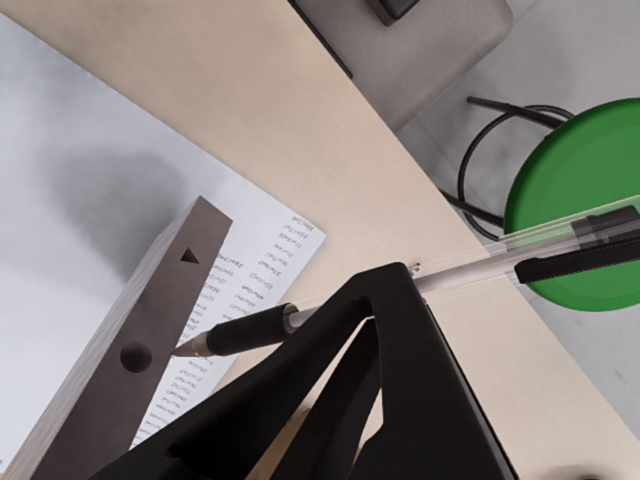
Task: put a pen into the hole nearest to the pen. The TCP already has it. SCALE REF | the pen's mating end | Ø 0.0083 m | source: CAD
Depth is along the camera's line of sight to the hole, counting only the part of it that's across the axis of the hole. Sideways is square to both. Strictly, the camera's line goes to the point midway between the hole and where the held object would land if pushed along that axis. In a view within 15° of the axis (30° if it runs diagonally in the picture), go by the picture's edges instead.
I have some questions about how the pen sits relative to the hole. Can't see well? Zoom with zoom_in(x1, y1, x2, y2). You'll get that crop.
zoom_in(100, 270, 250, 420)
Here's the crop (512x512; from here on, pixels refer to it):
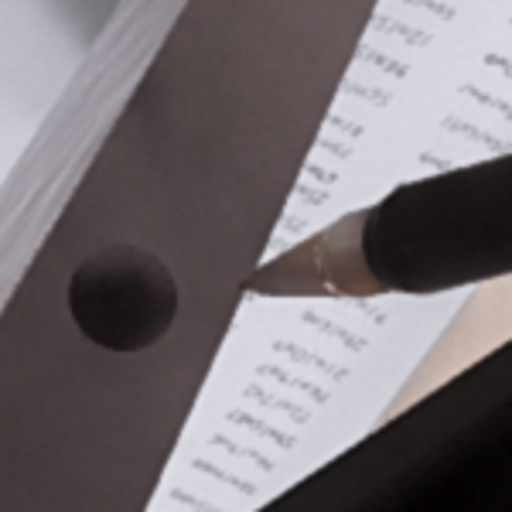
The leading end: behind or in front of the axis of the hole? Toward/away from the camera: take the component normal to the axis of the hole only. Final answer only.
Behind
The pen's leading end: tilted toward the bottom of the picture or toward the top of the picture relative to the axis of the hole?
Up
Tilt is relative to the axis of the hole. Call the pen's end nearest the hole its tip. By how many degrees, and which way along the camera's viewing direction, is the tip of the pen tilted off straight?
2.9° toward the camera
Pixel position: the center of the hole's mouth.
[124, 296]
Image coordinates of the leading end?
[241, 287]
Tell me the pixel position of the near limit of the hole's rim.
[78, 327]
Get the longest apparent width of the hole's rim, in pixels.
111 px
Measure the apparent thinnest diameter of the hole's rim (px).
106 px
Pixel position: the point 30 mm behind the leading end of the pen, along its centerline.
[457, 228]
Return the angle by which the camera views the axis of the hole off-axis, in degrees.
31.3 deg
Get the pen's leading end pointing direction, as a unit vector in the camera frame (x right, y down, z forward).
[-0.83, 0.31, 0.47]
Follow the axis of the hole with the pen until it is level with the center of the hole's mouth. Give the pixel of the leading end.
[192, 319]
